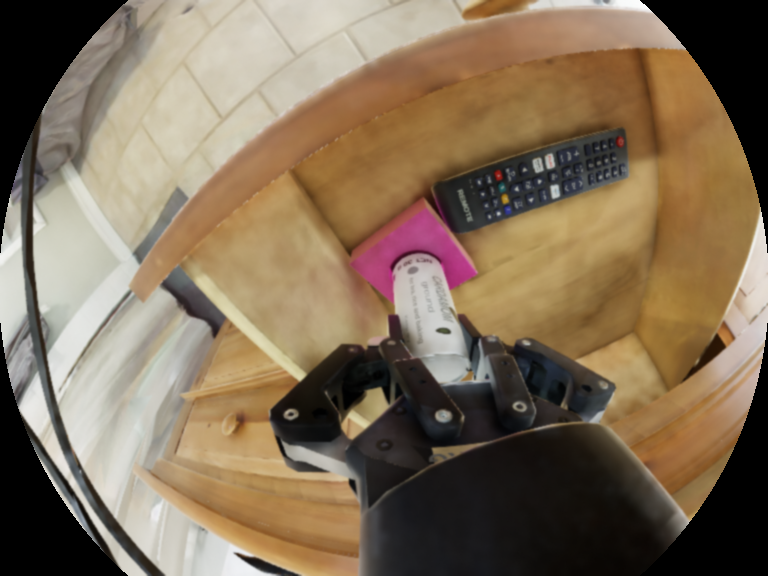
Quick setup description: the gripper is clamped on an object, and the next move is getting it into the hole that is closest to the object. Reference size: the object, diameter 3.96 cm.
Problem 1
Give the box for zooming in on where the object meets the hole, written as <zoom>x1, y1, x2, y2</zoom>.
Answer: <zoom>320, 190, 520, 390</zoom>
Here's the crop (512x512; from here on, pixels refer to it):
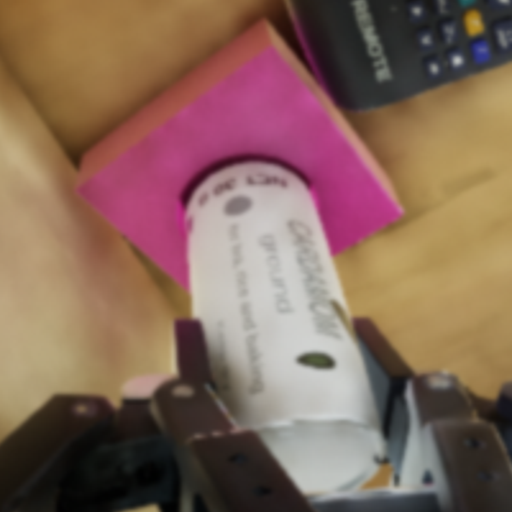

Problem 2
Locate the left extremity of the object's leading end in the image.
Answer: (186, 223)

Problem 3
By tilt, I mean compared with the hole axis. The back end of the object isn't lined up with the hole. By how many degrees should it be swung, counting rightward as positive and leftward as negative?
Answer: -3°

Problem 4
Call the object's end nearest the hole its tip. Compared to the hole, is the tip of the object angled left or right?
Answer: Left.

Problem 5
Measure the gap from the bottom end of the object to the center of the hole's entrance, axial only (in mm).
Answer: 2.9 mm

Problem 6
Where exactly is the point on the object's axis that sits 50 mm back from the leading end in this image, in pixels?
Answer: (273, 336)

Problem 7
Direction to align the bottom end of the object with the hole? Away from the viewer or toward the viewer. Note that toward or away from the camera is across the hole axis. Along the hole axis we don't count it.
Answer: away

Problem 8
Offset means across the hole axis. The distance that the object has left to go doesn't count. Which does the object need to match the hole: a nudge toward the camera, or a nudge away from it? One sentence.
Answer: It needs a nudge away from the camera.

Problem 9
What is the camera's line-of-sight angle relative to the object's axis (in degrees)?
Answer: 39°

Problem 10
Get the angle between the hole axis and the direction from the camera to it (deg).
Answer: 37°

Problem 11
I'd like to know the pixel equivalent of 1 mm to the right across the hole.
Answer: 3.2

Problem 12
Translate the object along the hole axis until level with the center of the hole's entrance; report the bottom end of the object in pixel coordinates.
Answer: (248, 208)

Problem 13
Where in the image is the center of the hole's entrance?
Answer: (247, 214)

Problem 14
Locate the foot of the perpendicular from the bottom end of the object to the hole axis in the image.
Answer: (248, 220)

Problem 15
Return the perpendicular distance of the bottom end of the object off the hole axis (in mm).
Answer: 2.3 mm
